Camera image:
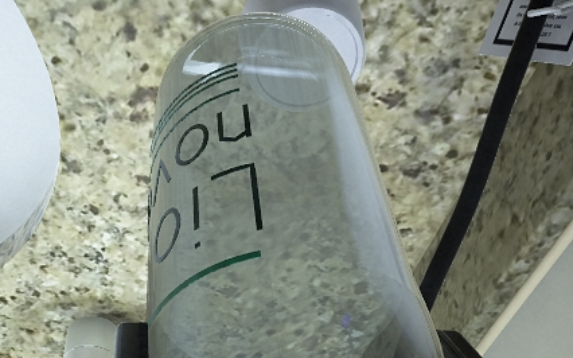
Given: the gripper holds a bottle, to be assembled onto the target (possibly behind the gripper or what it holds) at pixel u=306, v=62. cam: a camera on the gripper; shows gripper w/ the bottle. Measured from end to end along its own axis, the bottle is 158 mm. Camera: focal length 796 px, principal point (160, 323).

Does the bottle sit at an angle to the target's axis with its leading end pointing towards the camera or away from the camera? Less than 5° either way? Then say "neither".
neither
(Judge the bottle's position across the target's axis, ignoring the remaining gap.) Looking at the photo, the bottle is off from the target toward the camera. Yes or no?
No
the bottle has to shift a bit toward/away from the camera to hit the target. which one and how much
toward, 5.9 mm
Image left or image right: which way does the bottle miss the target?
Image left
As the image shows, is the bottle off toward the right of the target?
No
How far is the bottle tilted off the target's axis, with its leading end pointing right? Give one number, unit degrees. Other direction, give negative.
-1
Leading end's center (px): (252, 99)
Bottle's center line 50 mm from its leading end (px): (266, 211)
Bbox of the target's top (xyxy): [248, 6, 365, 112]
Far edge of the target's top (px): (312, 112)
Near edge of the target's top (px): (299, 6)
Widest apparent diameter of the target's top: 121 px
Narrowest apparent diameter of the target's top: 103 px
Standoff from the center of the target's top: 3.7 mm
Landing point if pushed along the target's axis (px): (251, 92)
